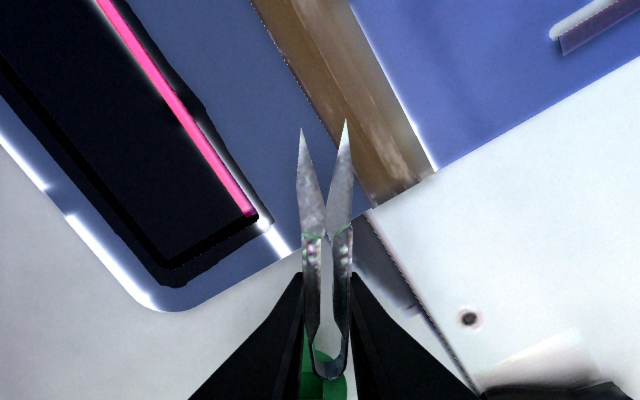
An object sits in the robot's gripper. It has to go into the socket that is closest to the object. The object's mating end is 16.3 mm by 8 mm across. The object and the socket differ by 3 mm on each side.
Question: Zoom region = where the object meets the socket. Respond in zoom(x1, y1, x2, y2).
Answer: zoom(240, 210, 430, 400)
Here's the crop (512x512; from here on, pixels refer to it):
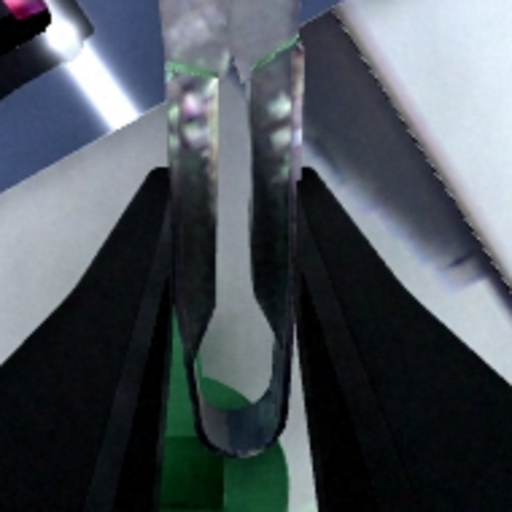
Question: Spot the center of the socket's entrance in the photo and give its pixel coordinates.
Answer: (159, 471)
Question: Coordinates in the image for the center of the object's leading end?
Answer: (238, 436)
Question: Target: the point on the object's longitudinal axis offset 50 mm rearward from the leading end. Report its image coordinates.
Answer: (237, 187)
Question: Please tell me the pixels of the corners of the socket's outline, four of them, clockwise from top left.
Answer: (102, 435), (223, 436), (224, 510), (88, 510)
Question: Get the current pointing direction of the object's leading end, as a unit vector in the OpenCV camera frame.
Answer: [0.02, 0.95, 0.31]
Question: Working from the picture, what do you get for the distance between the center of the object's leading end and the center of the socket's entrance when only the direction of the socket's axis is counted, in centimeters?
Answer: 0.76 cm
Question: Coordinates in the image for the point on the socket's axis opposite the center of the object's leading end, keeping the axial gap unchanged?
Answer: (158, 435)
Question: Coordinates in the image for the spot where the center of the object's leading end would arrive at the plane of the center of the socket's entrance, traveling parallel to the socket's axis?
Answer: (238, 472)
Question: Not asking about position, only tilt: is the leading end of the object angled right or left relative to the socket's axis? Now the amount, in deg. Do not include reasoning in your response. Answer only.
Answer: Right, 1.0°
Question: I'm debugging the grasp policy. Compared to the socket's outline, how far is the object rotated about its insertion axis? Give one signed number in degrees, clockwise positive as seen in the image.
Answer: -6.4°
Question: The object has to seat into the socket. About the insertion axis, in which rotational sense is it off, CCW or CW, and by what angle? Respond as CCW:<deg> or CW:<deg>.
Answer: CCW:6.4
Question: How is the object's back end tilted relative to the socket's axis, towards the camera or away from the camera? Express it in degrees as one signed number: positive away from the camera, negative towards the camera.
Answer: -5.1
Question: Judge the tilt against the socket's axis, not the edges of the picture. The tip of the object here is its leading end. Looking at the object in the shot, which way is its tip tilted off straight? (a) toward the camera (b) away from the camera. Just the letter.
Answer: b
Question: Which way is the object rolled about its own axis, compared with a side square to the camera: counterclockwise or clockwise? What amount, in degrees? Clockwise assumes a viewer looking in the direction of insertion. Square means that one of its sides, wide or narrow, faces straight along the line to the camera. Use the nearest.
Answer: Counterclockwise, 7.7°
